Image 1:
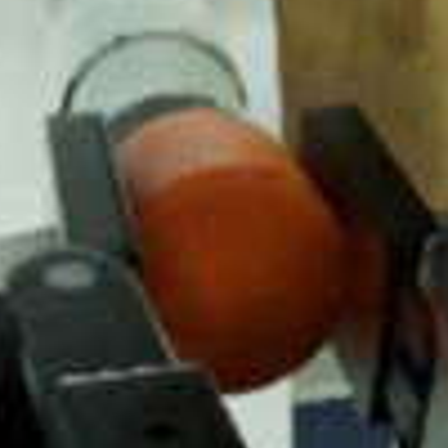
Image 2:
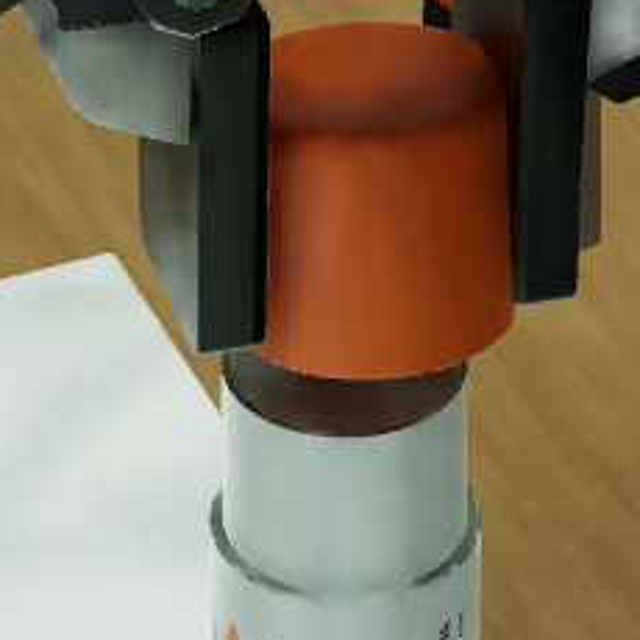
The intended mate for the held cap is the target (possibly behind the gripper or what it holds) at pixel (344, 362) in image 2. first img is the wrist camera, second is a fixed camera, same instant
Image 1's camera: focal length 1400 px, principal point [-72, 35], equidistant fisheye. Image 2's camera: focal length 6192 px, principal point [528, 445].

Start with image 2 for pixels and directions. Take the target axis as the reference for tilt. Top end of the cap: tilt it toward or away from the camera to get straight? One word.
toward
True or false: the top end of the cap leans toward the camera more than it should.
False
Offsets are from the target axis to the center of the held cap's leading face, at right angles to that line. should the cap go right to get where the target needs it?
no
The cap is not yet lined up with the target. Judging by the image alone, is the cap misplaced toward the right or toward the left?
Toward the right
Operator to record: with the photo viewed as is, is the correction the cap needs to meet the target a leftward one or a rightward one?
Leftward
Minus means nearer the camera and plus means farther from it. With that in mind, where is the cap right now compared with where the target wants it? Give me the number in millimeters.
-1 mm
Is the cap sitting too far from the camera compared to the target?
No
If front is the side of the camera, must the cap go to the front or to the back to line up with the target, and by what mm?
To the back, 1 mm.
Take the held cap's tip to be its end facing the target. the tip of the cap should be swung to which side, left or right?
left
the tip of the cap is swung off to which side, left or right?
right
